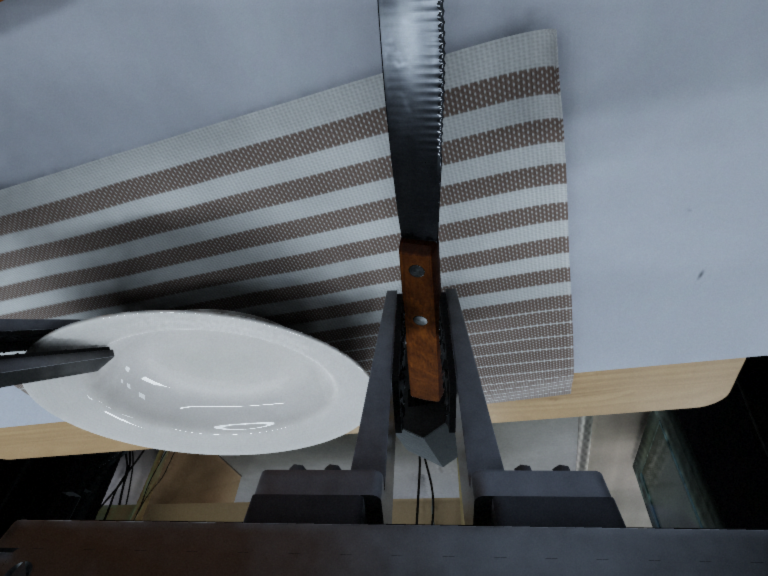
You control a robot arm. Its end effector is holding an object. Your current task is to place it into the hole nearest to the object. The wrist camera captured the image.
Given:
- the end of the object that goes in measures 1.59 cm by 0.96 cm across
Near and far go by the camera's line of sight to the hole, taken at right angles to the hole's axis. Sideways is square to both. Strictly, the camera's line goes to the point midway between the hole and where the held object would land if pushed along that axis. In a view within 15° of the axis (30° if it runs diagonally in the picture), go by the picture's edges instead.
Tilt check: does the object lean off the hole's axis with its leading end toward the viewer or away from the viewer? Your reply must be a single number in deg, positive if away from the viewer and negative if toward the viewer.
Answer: 7
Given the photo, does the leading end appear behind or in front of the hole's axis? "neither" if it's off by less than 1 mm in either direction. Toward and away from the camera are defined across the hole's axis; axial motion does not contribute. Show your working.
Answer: Leading end at [428, 392], hole at [423, 395]
Gap along the axis ≈ 5.0 mm
Pushed straight in, it lands at [431, 397]
Its miss has a component of 5.6 px toward the viewer
Scale that way ≈ 1.66 px/mm
Offset = 5.6 / 1.66 = 3.4 mm
Final answer: in front
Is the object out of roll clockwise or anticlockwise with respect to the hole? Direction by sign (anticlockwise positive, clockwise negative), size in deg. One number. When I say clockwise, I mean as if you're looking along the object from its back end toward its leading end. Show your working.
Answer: Across its leading end, its midline runs from [413, 389] to [443, 395]
Matched to the hole, that would run from [412, 392] to [443, 392]
So it's rolled about 12° clockwise
Final answer: -12
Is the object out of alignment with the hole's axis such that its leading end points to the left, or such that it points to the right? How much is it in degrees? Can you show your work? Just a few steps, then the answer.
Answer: Leading end at [428, 392]
50 mm back along its center line: [424, 328]
If it were straight, that would be at [393, 331]
The difference has a component of 28.3 px to the right
At about 2.36 px/mm, that's 28.3 / 2.36 = 12.0 mm
Its back end leans asin(12.0 / 50) = 14° that way, so its leading end points to the left
Final answer: left, 14 deg
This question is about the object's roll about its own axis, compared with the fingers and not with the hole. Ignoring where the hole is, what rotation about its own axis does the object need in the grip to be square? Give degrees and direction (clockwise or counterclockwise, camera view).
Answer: 13° counterclockwise
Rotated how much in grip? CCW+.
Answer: -13°
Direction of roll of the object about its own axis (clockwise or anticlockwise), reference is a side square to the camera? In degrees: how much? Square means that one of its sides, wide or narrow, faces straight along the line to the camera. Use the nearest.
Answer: clockwise, 14 deg
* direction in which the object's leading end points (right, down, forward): [0.10, 0.70, 0.71]
